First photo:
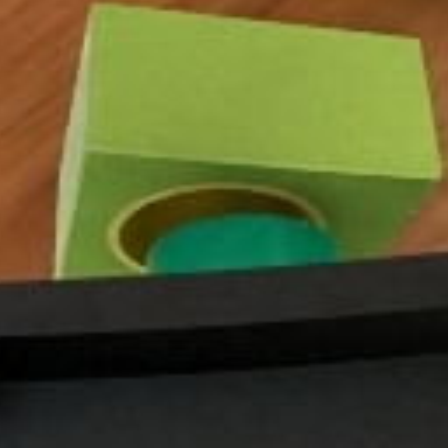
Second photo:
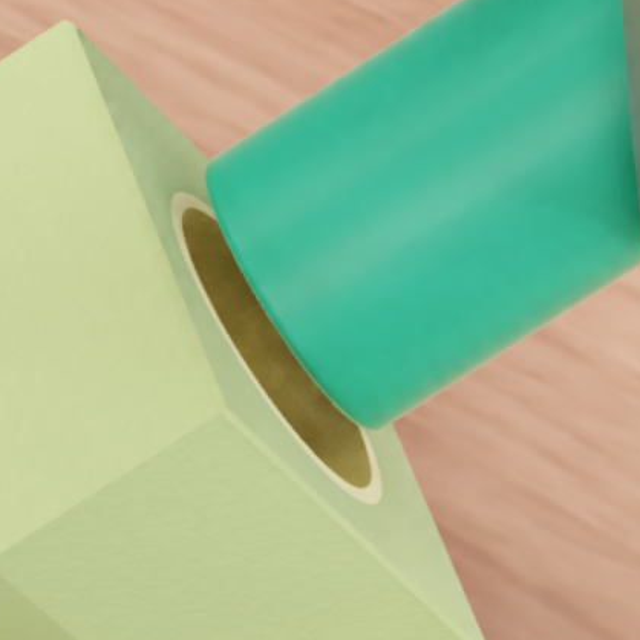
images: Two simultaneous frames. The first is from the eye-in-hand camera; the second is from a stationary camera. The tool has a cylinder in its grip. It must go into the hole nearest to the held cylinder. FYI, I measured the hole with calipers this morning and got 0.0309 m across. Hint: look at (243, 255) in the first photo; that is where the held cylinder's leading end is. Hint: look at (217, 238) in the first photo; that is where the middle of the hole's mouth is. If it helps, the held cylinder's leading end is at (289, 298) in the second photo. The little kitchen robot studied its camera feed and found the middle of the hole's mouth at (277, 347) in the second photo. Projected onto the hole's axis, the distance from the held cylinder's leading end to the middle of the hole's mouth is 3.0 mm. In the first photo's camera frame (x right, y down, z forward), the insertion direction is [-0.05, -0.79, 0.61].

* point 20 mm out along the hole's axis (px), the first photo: (222, 358)
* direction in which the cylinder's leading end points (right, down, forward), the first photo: [-0.05, -0.81, 0.58]
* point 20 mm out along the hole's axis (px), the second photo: (456, 233)
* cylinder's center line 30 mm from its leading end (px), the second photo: (561, 130)
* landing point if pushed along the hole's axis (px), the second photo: (262, 316)
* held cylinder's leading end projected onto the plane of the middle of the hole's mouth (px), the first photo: (242, 238)
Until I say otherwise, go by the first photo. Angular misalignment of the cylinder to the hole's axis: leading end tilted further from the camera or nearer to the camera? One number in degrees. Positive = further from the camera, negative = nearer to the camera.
-2
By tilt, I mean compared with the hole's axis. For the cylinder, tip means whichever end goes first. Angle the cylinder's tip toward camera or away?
away
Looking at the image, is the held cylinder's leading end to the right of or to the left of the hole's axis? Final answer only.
right
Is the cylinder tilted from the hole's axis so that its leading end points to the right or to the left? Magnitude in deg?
0°
